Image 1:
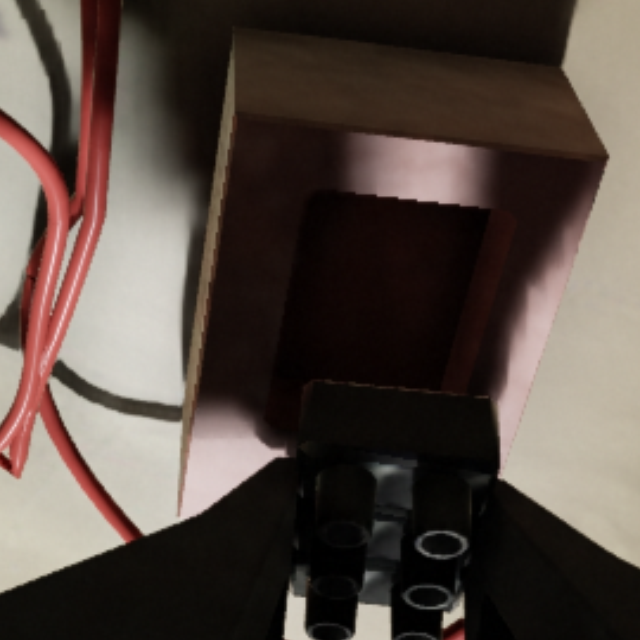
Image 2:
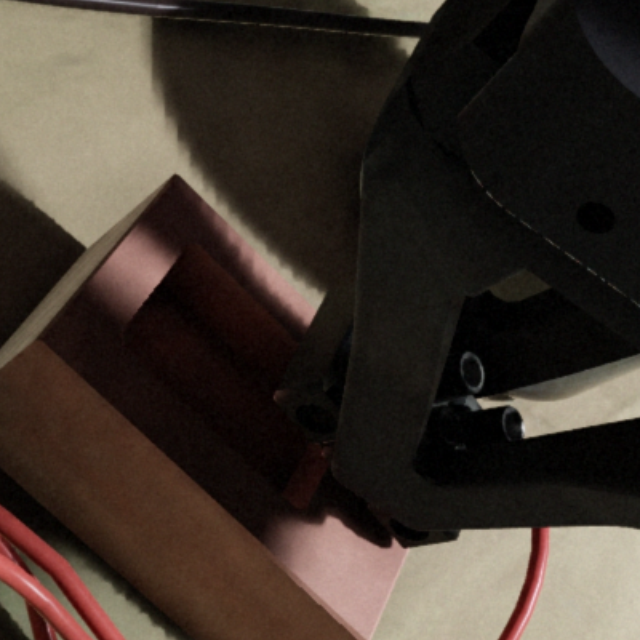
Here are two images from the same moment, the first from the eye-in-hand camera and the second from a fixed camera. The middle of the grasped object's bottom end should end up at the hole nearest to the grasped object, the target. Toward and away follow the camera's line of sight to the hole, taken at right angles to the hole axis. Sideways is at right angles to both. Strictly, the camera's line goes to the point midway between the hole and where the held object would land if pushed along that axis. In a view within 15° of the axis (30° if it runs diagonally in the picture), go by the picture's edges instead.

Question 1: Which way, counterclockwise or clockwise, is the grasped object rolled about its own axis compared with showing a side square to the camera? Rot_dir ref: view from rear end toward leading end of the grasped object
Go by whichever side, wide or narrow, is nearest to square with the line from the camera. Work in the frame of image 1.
Clockwise
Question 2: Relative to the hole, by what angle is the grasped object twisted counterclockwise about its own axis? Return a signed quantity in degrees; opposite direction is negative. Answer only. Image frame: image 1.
+6
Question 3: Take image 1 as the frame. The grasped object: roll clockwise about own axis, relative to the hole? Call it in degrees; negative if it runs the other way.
-6
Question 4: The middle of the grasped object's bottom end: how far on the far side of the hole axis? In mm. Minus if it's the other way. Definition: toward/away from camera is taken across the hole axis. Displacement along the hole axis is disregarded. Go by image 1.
+16
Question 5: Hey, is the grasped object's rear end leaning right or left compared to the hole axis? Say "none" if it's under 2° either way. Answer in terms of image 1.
Left
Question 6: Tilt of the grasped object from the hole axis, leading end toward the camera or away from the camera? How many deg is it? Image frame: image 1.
11° toward
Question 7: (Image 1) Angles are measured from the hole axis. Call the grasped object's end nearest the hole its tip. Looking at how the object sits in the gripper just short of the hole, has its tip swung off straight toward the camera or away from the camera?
Its tip has swung 11° toward the camera.
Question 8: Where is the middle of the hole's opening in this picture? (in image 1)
(383, 326)
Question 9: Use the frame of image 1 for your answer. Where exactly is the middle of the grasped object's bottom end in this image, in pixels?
(386, 465)
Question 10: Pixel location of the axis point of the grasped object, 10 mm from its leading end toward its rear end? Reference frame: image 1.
(384, 539)
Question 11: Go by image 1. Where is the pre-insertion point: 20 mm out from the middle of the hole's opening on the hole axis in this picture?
(403, 443)
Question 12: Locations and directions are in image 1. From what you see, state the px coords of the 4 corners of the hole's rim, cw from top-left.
(306, 187), (520, 212), (449, 445), (262, 427)
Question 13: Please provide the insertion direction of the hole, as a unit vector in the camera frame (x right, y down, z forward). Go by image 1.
[-0.02, -0.56, 0.83]
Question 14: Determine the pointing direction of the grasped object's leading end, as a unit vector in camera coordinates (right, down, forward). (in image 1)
[0.10, -0.72, 0.68]
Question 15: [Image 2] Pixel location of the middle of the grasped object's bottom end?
(362, 421)
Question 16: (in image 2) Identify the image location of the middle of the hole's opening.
(246, 373)
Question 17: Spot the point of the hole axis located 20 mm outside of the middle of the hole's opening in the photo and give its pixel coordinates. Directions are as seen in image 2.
(343, 307)
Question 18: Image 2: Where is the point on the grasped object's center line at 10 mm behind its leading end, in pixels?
(421, 408)
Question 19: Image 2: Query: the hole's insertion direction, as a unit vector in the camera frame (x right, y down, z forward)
[-0.68, 0.44, 0.59]
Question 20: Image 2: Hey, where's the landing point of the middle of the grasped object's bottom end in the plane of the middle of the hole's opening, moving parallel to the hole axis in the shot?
(335, 437)
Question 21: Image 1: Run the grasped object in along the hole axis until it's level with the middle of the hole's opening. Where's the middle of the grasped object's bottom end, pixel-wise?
(382, 432)
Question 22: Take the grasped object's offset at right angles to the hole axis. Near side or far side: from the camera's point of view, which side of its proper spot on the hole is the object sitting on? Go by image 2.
Far side
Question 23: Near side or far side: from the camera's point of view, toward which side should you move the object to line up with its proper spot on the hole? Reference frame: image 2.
Near side
